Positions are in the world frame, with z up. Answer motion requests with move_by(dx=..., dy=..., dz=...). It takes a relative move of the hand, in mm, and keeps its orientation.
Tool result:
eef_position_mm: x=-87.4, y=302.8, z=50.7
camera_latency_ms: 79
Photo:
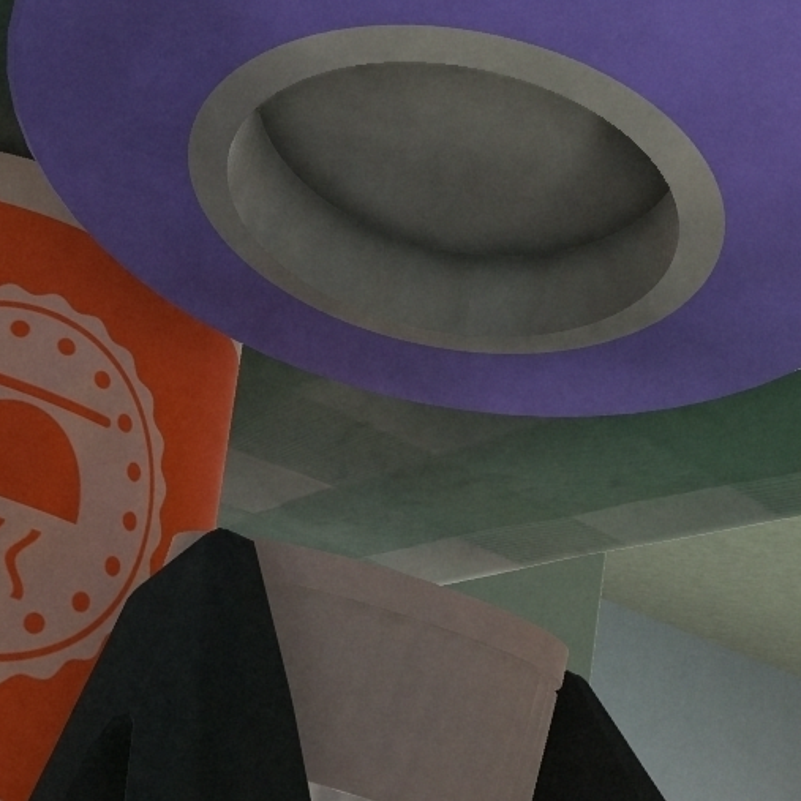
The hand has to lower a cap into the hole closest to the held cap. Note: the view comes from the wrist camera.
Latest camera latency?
79 ms
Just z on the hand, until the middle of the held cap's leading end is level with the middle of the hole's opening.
move_by(dx=0.0, dy=0.0, dz=-28.7)
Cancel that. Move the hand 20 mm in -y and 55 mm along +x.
move_by(dx=55.0, dy=-20.0, dz=0.0)
